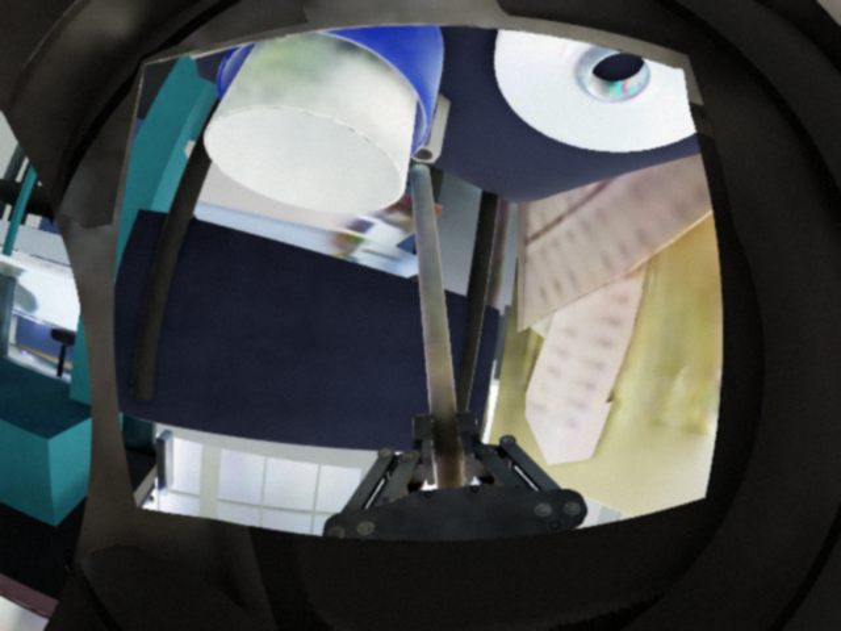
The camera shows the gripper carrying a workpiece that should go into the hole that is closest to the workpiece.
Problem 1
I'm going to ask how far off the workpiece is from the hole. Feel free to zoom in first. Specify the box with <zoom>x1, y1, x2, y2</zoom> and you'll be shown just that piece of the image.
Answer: <zoom>330, 110, 470, 250</zoom>
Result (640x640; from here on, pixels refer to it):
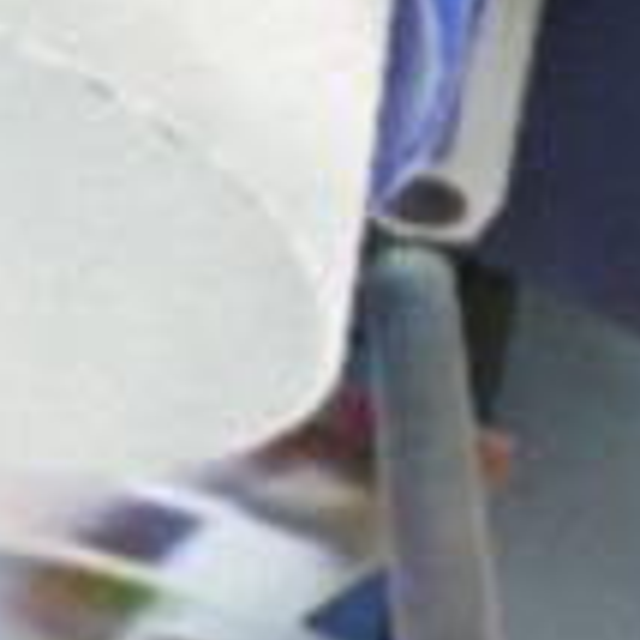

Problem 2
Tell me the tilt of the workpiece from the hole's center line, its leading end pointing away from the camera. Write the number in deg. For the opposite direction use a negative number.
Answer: 15

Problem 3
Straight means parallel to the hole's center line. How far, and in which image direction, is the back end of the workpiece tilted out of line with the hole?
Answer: 13° to the right

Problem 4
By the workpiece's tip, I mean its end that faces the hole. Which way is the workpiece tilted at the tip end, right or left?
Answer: Left
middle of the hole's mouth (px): (421, 202)
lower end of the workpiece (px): (407, 276)
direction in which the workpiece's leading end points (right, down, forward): [-0.08, -0.93, 0.35]
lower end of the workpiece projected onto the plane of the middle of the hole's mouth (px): (423, 204)
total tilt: 20°
